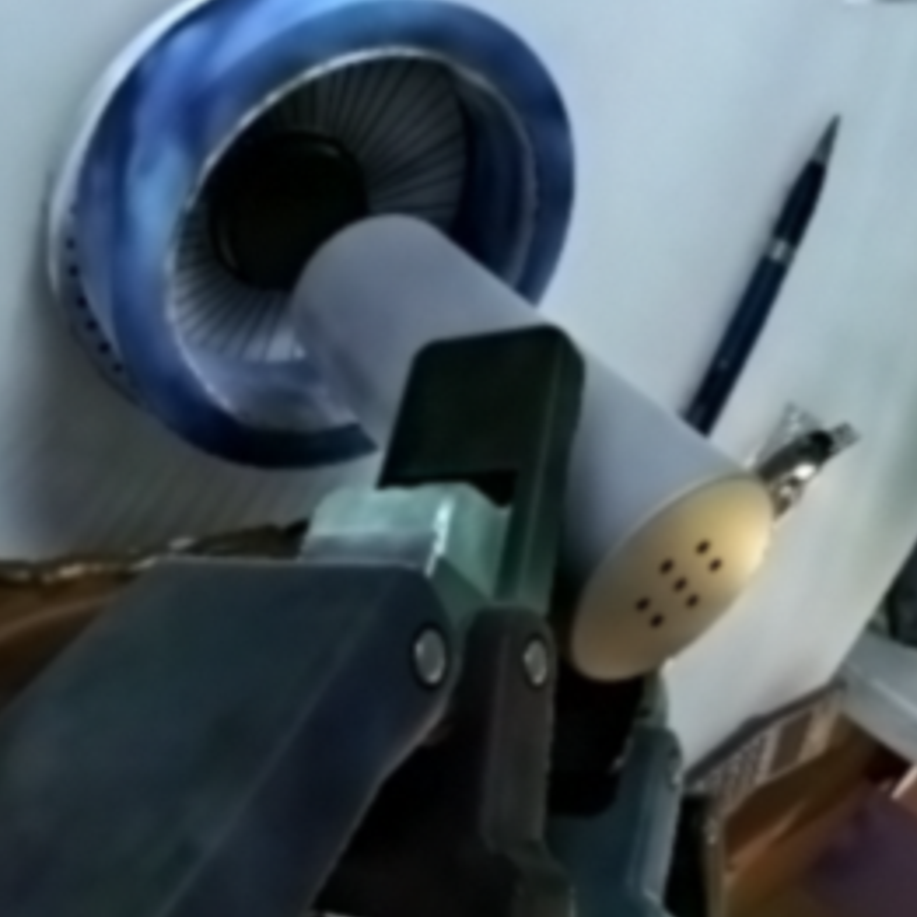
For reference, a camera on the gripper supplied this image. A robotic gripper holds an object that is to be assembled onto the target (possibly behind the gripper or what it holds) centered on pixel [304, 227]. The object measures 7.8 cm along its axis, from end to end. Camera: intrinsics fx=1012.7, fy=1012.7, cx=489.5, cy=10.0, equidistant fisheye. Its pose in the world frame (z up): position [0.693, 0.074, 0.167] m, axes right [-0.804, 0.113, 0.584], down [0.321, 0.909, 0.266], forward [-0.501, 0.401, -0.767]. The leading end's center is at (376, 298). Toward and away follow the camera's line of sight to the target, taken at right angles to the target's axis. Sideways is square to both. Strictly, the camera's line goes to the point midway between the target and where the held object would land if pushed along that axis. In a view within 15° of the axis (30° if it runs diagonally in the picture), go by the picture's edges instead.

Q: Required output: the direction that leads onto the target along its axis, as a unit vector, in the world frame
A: [0.00, 0.00, -1.00]
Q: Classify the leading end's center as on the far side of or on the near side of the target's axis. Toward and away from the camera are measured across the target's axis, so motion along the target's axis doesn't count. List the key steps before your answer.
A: Leading end at (376, 298), target at (304, 227)
Gap along the axis ≈ 22.7 mm
Pushed straight on, it lands at (316, 240)
Its miss has a component of 17.6 px to the far side
Scale that way ≈ 4.2 px/mm
Offset = 17.6 / 4.2 = 4.2 mm
Answer: Far side
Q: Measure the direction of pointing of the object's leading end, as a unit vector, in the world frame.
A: [-0.06, 0.07, -1.00]
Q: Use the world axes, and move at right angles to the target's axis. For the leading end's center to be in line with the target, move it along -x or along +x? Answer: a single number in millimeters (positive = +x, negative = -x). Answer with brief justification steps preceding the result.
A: Move toward the bottom of the picture ≈ -0.2 mm, along [0.90, 0.43, 0.00]
Move to the far side ≈ -4.2 mm, along [-0.43, 0.90, 0.00]
x: -0.2 × 0.9 + -4.2 × -0.43 = 1.6 mm
Answer: 1.6
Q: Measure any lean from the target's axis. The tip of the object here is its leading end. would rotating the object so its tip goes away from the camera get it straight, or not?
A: no
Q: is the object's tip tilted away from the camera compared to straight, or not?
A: yes
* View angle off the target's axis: 38 deg
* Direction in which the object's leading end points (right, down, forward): [-0.53, -0.22, 0.82]
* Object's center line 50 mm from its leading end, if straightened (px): (563, 466)
